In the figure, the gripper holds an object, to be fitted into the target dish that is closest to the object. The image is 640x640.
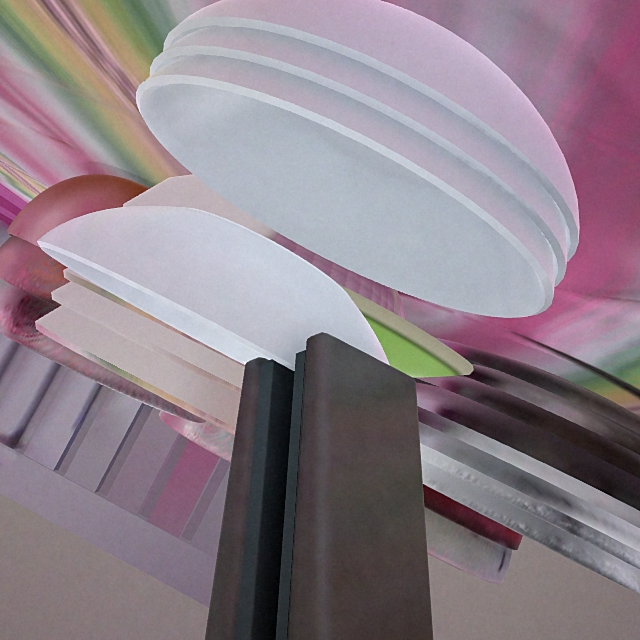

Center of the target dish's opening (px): [338, 215]
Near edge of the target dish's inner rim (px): [380, 153]
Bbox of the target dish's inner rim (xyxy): [147, 86, 539, 313]
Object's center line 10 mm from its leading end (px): [242, 301]
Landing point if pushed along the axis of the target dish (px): [286, 219]
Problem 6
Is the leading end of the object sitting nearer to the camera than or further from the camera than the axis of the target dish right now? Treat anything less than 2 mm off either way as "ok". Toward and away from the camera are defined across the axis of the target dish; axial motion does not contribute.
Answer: Further
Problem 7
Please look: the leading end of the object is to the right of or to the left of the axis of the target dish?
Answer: Left
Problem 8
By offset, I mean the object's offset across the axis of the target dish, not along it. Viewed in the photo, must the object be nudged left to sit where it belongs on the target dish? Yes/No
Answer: No
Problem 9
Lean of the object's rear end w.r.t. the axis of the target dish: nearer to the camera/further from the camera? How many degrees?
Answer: 1.1 degrees nearer
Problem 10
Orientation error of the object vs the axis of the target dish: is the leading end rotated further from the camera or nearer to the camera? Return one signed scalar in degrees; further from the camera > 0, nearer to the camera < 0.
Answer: 1.1
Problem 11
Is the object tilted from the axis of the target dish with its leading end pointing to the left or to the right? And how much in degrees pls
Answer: 0.7 degrees right
